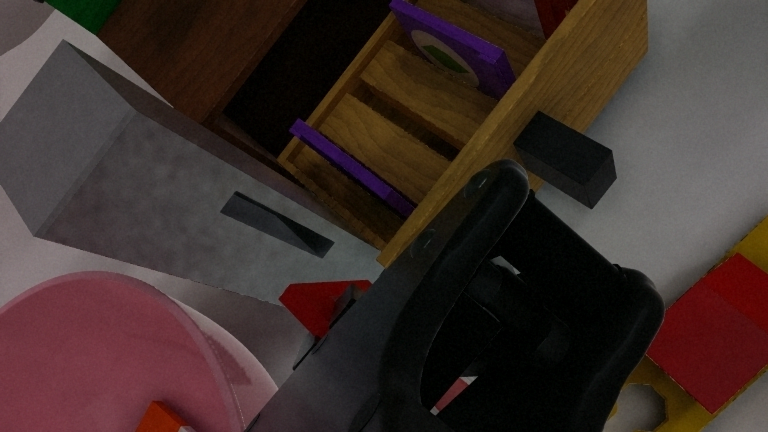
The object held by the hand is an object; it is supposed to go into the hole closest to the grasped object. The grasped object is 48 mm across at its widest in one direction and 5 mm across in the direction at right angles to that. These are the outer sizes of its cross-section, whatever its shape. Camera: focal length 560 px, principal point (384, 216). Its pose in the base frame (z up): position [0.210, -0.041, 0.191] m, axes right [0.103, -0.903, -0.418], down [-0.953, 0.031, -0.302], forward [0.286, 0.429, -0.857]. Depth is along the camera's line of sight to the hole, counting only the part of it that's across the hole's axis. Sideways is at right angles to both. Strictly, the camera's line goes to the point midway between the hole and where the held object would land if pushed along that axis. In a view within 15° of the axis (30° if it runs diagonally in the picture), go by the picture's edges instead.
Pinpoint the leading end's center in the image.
(328, 287)

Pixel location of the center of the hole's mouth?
(284, 229)

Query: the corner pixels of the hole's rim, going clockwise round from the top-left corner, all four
(235, 190), (335, 242), (322, 259), (219, 212)

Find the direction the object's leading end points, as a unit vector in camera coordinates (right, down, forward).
[-0.71, -0.62, 0.32]

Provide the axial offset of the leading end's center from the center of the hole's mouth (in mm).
22.4 mm

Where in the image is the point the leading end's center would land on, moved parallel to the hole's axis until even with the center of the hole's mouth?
(281, 241)

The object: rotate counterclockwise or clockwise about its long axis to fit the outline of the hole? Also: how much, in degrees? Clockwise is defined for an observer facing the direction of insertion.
clockwise, 7°

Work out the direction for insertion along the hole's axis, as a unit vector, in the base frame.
[0.59, 0.81, 0.00]

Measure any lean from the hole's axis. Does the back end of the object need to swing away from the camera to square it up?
No

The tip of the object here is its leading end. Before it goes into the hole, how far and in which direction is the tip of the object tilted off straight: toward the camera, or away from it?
13° toward the camera

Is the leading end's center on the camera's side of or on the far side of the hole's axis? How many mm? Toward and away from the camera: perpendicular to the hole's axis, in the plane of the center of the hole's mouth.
far side, 2.7 mm

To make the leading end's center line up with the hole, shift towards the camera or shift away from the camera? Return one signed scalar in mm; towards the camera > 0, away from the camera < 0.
2.7

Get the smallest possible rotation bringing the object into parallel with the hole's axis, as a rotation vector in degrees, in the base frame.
[-10, 7, 3]

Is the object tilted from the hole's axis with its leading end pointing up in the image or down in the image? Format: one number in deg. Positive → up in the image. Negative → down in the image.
0

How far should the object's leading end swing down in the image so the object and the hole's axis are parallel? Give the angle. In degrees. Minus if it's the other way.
0

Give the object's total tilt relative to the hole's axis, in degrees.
13°
